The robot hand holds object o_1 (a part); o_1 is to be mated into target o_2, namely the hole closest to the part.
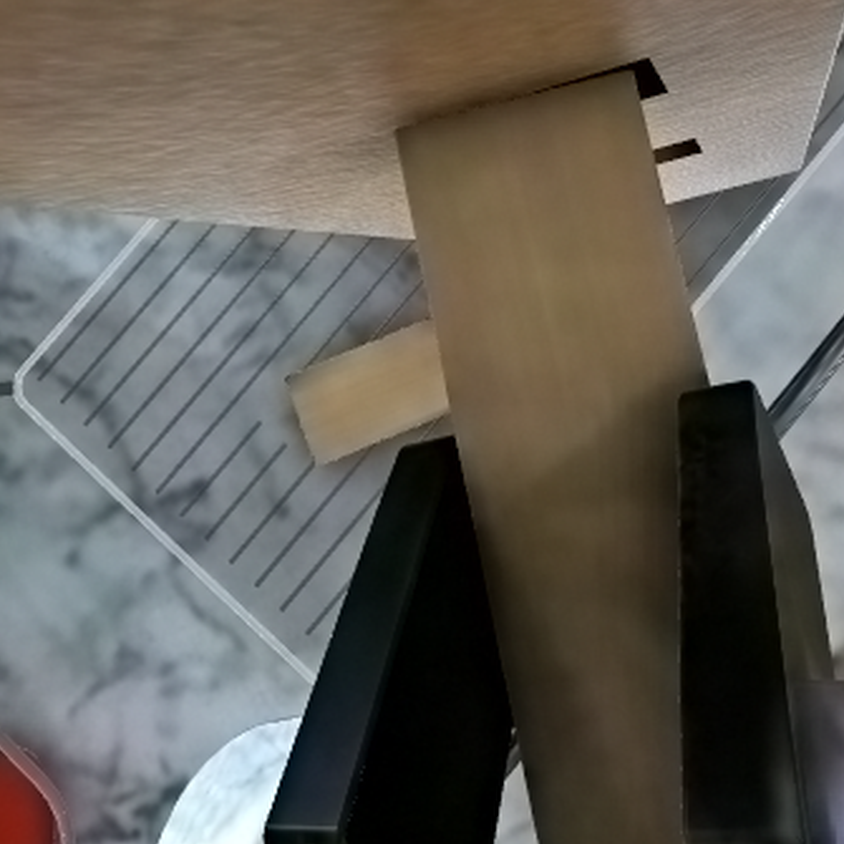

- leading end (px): [521, 114]
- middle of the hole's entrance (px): [541, 111]
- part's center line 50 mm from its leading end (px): [626, 581]
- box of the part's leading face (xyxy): [391, 67, 634, 153]
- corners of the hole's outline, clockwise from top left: [400, 132], [648, 57], [668, 92], [457, 153]
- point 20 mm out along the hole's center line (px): [581, 281]
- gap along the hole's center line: 1 mm
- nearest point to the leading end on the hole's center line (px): [543, 118]
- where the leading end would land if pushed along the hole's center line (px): [519, 106]
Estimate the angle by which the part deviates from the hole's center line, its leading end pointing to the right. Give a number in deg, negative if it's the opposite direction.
0
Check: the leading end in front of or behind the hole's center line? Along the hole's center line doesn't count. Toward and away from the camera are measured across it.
in front
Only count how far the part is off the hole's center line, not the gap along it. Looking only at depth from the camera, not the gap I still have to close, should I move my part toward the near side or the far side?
Toward the far side.
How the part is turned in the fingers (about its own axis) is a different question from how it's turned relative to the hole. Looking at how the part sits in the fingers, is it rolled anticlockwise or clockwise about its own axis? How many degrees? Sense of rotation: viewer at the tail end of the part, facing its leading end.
clockwise, 14°
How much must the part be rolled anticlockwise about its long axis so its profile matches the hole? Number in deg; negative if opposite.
+8
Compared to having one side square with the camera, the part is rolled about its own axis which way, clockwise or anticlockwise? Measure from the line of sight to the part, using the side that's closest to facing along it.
anticlockwise
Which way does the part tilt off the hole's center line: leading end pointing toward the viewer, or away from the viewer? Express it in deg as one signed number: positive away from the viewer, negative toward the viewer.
0
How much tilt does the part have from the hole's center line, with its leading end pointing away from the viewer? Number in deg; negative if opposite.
0
